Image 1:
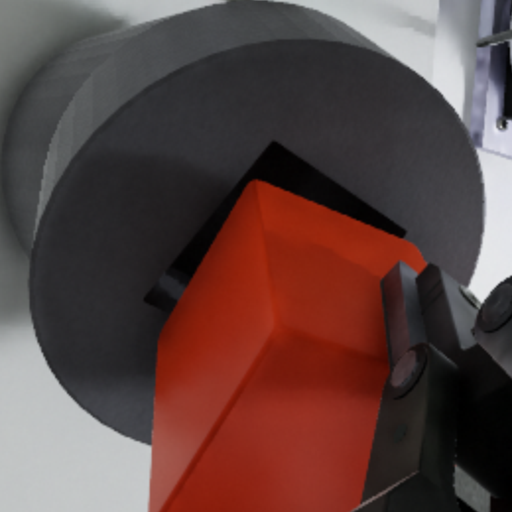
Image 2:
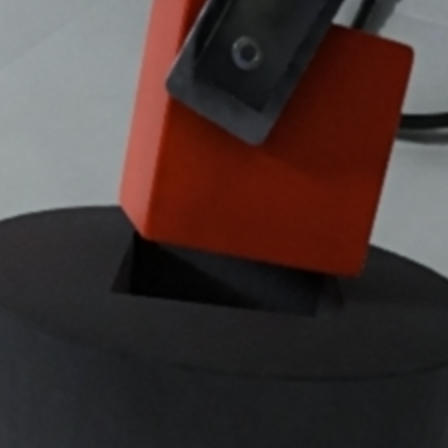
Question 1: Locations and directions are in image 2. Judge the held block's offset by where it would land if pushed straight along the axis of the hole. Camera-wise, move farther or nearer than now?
Nearer
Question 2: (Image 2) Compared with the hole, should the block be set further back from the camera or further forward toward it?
Further forward
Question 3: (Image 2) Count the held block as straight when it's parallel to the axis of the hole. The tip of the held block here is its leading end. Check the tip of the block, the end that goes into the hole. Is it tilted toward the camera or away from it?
Toward the camera
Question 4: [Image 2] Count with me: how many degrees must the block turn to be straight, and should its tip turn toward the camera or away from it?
7 degrees, away from the camera.
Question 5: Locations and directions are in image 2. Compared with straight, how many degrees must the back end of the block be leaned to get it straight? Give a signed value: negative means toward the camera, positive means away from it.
-7°
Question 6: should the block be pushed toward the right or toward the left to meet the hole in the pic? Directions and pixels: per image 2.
toward the right
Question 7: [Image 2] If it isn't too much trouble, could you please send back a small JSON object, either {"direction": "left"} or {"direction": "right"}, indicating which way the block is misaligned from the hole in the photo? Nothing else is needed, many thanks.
{"direction": "left"}
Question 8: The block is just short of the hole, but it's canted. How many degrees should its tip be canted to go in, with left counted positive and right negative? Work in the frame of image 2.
-5°
